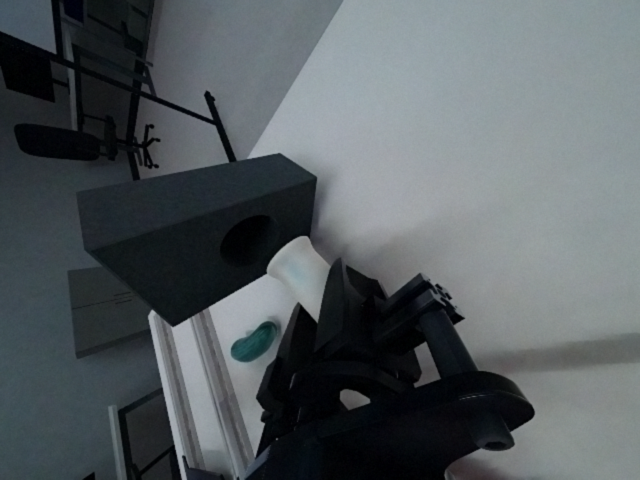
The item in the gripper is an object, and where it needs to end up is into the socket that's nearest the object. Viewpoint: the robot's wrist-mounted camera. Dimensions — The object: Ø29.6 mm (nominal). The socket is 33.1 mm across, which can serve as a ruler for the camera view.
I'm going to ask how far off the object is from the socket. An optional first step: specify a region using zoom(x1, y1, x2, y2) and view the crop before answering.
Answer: zoom(180, 180, 360, 360)
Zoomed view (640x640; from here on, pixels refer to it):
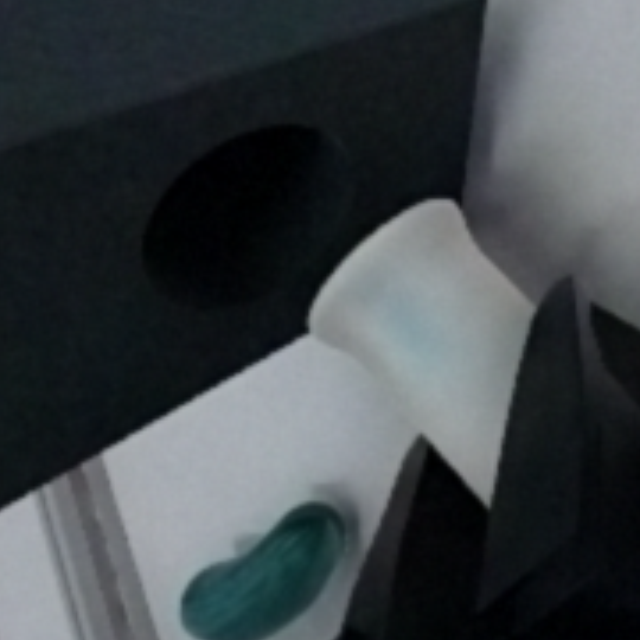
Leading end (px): (384, 266)
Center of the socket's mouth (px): (259, 222)
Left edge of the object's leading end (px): (310, 331)
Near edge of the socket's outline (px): (196, 160)
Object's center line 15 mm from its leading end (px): (448, 334)
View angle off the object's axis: 72°
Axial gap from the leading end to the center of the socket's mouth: 12.5 mm
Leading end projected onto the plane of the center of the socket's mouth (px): (339, 219)
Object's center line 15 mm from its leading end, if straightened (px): (444, 329)
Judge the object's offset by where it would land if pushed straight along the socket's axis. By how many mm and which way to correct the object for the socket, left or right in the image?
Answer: 9.3 mm left
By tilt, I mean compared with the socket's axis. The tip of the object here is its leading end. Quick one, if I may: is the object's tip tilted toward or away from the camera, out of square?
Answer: Toward
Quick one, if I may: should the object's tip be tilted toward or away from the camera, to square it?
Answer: Away
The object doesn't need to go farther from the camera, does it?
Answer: No, it doesn't.
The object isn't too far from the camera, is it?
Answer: Yes, it is.
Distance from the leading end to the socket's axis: 15.2 mm
